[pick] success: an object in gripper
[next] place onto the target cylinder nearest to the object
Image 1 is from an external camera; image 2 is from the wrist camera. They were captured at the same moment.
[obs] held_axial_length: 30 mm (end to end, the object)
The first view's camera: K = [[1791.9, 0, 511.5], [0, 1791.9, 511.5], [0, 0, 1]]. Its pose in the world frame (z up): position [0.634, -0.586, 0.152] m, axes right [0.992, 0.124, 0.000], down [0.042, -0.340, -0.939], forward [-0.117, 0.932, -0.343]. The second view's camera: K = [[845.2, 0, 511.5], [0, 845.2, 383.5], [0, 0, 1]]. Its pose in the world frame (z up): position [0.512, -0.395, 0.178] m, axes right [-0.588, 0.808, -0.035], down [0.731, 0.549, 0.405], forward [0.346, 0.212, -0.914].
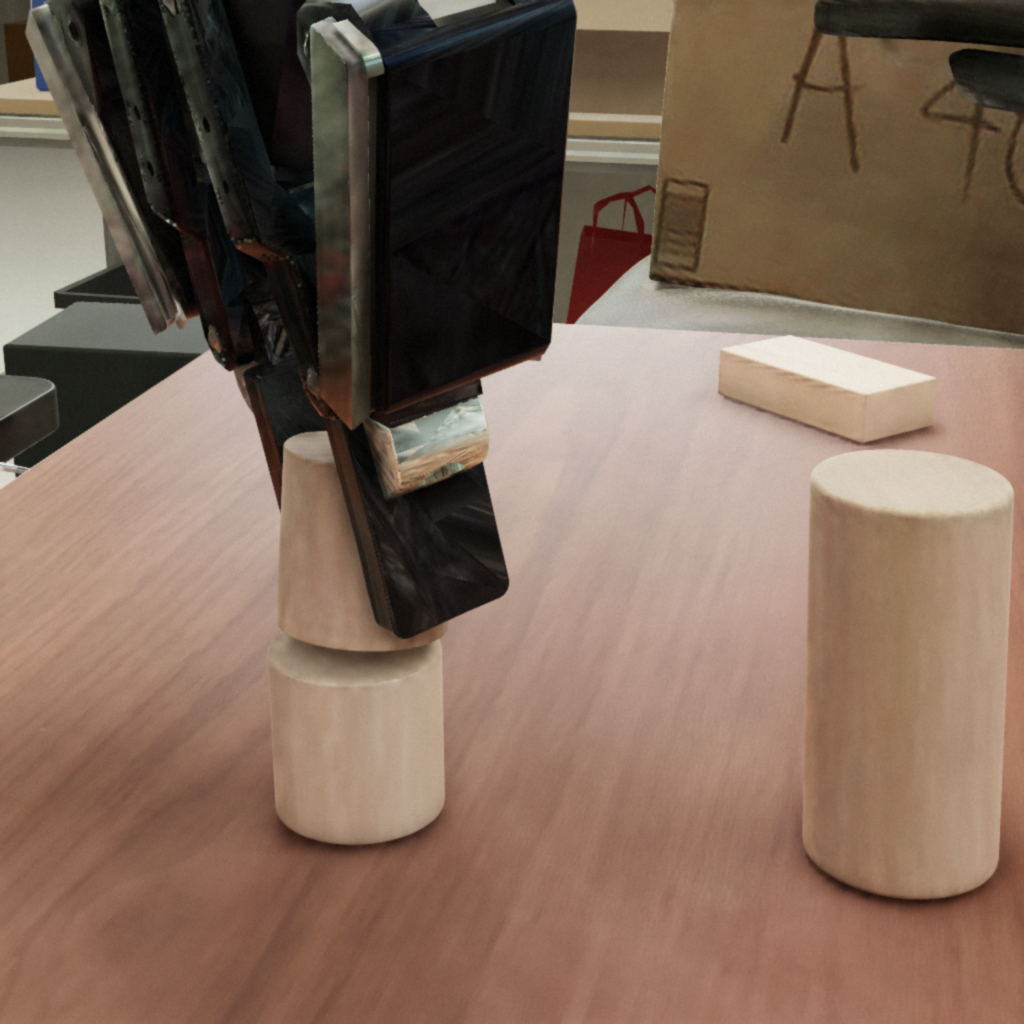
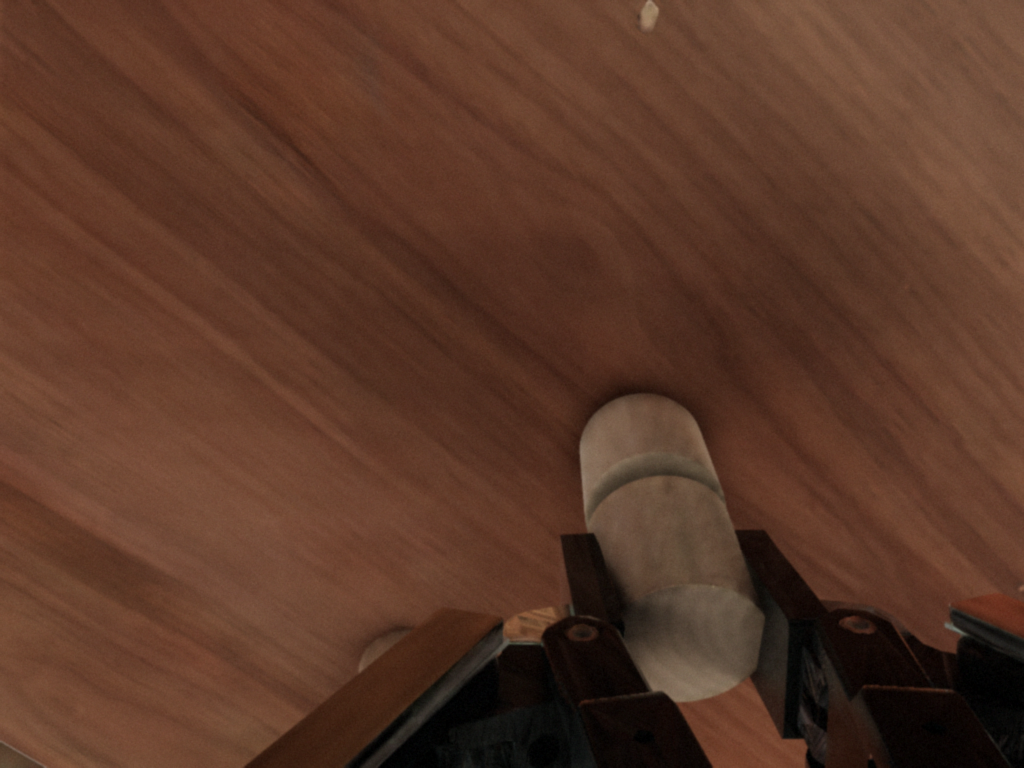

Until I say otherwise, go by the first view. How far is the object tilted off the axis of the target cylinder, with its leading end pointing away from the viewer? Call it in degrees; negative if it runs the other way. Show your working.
Leading end at (362, 623)
10 mm back along its center line: (365, 565)
If it were straight, that would be at (360, 567)
The difference has a component of 2.0 px away from the viewer
At about 2.26 px/mm, that's 2.0 / 2.26 = 0.9 mm
Its back end leans asin(0.9 / 10) = 5° that way, so its leading end points toward the viewer
Answer: -5
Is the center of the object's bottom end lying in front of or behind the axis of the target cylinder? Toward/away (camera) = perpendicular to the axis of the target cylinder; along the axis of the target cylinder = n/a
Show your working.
The first view: leading end at (362, 623), target cylinder at (354, 646)
The second view: leading end at (658, 532), target cylinder at (655, 515)
Let g be the gap along the axis, d the offset away from the first view's camera, and s the offset to the right in the first view
s ≈ 1.4 mm
In the first view it looks 3.8 mm out along the axis: 0.91 g + 0.41 d = 3.8
In the second view it looks -0.2 mm across the axis (right is positive): 0.79 d - 0.61 s = -0.2
Solving: g = 3.8 mm, d = 0.8 mm
Answer: behind
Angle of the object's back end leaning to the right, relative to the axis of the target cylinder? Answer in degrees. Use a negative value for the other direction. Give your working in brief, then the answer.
Leading end at (362, 623)
10 mm back along its center line: (365, 565)
If it were straight, that would be at (360, 567)
The difference has a component of 4.3 px to the right
At about 6.13 px/mm, that's 4.3 / 6.13 = 0.7 mm
Its back end leans asin(0.7 / 10) = 4° that way, so its leading end points to the left
Answer: 4
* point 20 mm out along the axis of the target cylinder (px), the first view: (351, 533)
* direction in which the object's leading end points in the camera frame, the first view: [-0.06, 0.97, 0.25]
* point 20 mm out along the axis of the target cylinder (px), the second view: (668, 574)
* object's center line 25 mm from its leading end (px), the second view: (682, 624)
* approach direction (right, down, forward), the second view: [0.04, -0.40, 0.91]
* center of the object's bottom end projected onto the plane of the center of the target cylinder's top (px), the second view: (655, 521)
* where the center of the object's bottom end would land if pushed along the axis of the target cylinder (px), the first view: (363, 644)
